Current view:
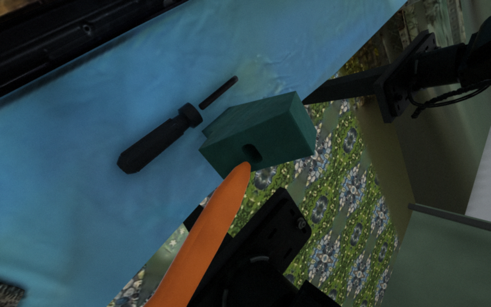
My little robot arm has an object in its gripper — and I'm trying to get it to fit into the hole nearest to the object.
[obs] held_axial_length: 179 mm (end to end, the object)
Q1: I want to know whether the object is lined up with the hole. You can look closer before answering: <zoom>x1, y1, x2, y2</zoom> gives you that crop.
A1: <zoom>170, 100, 310, 240</zoom>
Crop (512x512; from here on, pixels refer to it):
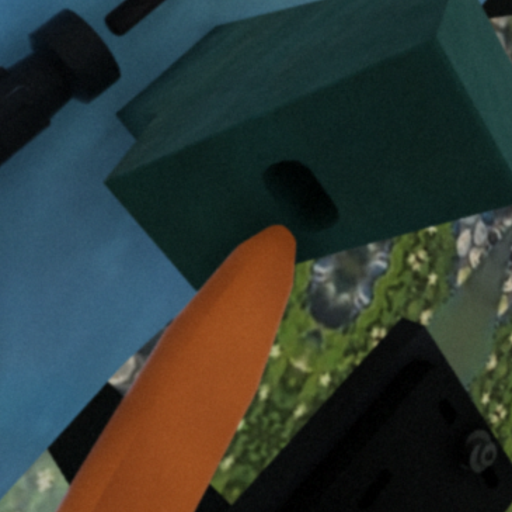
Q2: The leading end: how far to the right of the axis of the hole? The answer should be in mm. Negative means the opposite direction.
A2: -0.2
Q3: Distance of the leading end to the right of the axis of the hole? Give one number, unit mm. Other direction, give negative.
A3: -0.2
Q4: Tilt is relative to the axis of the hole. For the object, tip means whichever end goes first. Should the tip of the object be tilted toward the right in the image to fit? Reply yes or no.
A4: no
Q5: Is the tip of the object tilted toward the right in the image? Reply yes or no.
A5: yes
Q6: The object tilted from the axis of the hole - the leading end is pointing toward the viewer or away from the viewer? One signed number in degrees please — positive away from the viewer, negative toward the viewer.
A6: -5
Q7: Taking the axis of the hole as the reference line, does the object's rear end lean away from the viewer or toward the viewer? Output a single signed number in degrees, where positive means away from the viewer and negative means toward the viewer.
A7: 5
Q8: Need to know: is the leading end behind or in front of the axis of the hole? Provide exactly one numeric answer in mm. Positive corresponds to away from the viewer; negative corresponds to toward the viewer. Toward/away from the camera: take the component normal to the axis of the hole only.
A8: 4.9
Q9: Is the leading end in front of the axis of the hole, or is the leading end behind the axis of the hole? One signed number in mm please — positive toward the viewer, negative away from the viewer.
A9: -4.9
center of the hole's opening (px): [300, 197]
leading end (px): [281, 236]
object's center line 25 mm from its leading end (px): [219, 344]
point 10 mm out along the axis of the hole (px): [283, 233]
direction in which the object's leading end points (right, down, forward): [0.39, -0.64, 0.66]
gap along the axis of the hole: 6.3 mm
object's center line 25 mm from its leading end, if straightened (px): [230, 342]
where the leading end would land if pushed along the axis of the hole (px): [291, 214]
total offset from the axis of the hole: 4.9 mm
